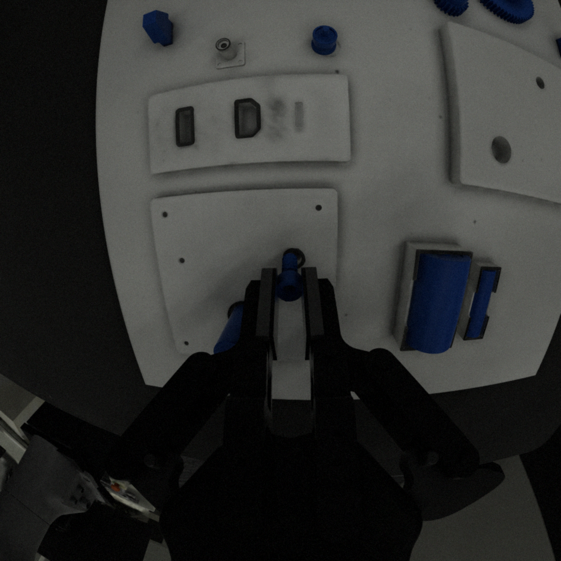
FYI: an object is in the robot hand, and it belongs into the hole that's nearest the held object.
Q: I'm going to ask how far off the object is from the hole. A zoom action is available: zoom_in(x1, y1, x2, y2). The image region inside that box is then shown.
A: zoom_in(220, 200, 320, 300)
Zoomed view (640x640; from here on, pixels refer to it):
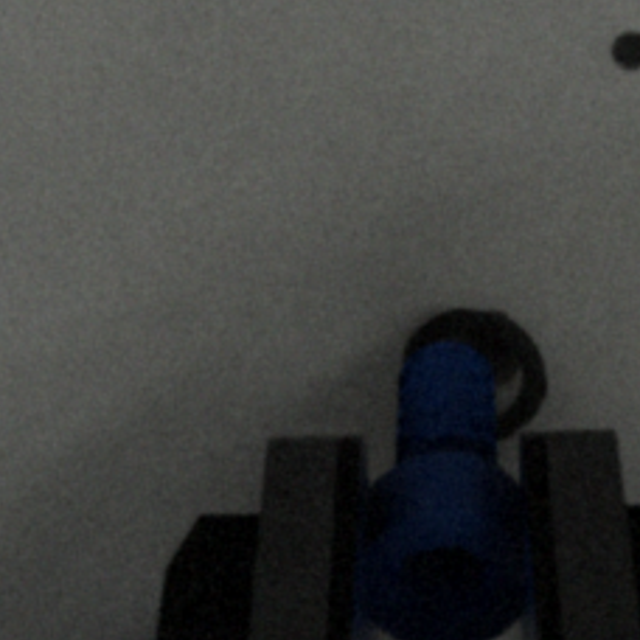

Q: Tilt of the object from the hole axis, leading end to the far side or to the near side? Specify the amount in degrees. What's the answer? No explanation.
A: near side, 14°

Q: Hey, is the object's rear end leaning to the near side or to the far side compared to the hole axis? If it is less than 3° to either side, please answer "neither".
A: far side

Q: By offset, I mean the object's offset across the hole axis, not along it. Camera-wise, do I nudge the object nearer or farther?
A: farther

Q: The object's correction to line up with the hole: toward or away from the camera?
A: Away

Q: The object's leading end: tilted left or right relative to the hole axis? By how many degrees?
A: left, 6°

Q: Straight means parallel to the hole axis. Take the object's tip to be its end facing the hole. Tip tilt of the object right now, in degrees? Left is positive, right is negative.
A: +6°
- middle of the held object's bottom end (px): (446, 378)
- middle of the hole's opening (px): (472, 377)
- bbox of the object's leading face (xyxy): [398, 336, 494, 419]
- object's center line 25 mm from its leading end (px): (449, 555)
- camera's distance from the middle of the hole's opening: 15.7 cm
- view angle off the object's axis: 31°
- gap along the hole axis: 7.5 mm
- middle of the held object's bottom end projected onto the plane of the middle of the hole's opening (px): (451, 354)
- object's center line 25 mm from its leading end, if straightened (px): (427, 479)
